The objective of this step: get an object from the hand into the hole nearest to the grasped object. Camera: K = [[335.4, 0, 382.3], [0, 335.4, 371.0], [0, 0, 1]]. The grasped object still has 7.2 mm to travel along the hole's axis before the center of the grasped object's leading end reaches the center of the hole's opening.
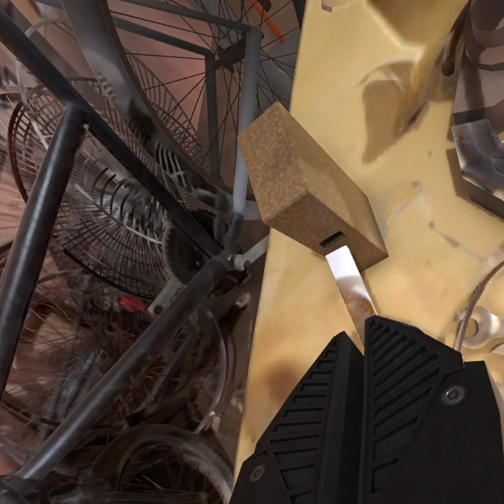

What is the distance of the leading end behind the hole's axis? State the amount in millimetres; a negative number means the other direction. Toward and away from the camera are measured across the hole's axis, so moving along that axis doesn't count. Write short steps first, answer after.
Leading end at [337, 252], hole at [332, 239]
Gap along the axis ≈ 7.2 mm
Pushed straight in, it lands at [331, 236]
Its miss has a component of 3.4 px toward the viewer
Scale that way ≈ 1.42 px/mm
Offset = 3.4 / 1.42 = 2.4 mm
Answer: -2.4
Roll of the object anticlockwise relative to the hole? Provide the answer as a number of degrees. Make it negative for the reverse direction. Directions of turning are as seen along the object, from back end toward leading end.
-13
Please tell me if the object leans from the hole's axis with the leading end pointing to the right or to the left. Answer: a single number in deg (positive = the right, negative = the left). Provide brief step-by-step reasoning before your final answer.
Leading end at [337, 252]
20 mm back along its center line: [356, 297]
If it were straight, that would be at [352, 299]
The difference has a component of 4.0 px to the right
At about 2.62 px/mm, that's 4.0 / 2.62 = 1.5 mm
Its back end leans asin(1.5 / 20) = 4° that way, so its leading end points to the left
Answer: -4
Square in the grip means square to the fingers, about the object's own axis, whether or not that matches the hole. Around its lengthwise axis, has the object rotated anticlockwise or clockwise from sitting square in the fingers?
Clockwise
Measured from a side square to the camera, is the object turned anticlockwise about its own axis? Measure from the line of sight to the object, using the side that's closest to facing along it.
Yes
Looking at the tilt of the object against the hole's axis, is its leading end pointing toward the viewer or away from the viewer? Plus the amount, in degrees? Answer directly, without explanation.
0°
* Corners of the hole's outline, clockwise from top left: [317, 244], [339, 230], [347, 235], [325, 248]
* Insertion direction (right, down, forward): [-0.32, -0.94, 0.14]
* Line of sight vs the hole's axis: 59°
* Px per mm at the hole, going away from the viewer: 1.4
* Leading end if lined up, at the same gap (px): [338, 255]
